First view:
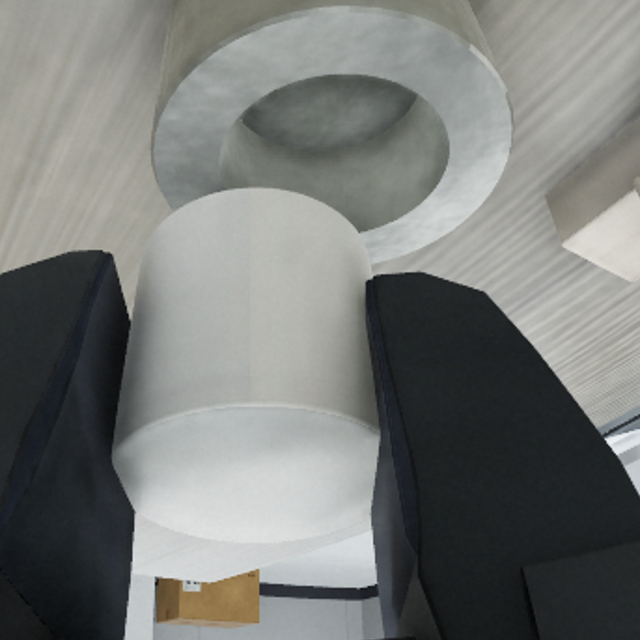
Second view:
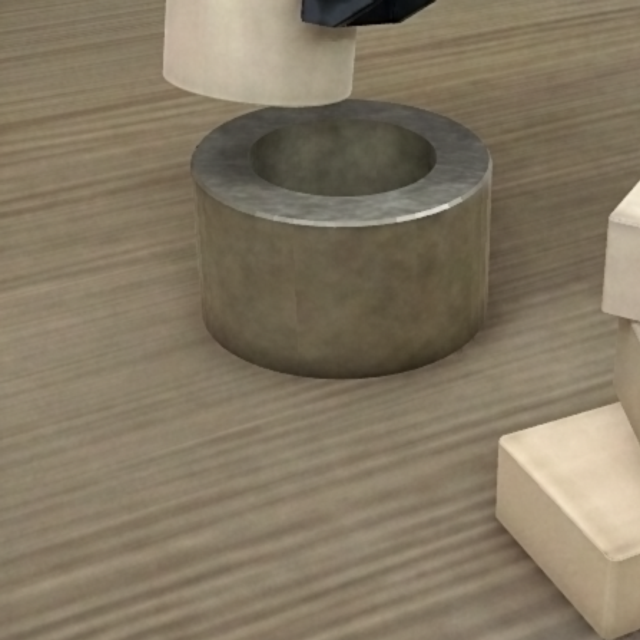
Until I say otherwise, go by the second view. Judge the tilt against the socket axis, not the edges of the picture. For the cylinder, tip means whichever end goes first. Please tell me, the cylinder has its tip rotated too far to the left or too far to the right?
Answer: Too far to the left.
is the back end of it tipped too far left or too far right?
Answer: right
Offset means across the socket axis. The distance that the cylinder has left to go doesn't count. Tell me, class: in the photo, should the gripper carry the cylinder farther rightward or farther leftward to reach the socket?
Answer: It should carry it farther rightward.
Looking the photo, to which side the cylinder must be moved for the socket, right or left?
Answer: Right
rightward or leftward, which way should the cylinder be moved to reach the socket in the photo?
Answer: rightward
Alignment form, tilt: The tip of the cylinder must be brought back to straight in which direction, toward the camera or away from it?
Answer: The tip must be brought back 9° away from the camera.
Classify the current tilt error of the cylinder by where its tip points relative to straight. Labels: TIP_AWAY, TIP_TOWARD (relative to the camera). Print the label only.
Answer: TIP_TOWARD
